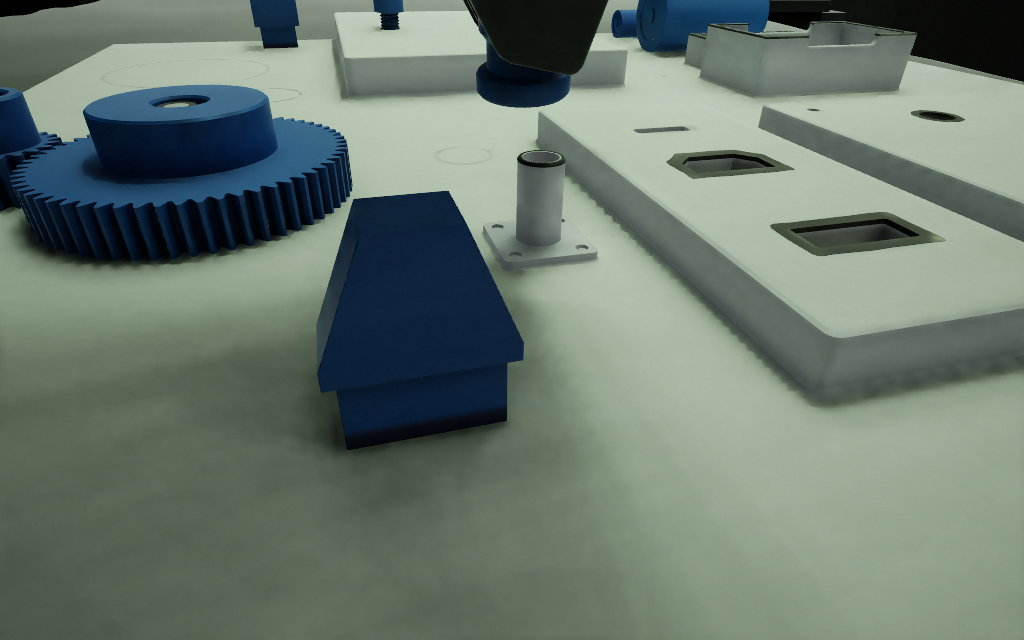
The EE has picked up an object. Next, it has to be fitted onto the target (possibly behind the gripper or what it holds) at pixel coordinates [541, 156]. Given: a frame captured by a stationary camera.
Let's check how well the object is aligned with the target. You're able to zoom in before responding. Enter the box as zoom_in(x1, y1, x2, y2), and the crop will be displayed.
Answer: zoom_in(430, 40, 590, 200)
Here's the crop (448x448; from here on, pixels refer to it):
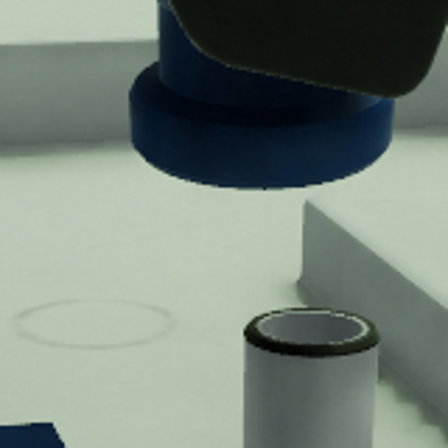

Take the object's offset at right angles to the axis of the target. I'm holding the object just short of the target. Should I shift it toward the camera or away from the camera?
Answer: I should shift it away from the camera.
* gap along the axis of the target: 11.2 mm

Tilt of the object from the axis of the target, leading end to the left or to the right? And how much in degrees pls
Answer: 1 deg right
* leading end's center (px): (261, 144)
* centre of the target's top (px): (312, 326)
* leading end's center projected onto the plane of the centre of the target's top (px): (256, 340)

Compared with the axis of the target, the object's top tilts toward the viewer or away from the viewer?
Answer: toward

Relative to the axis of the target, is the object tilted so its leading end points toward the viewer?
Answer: no
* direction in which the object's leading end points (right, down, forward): [0.00, 0.77, 0.64]
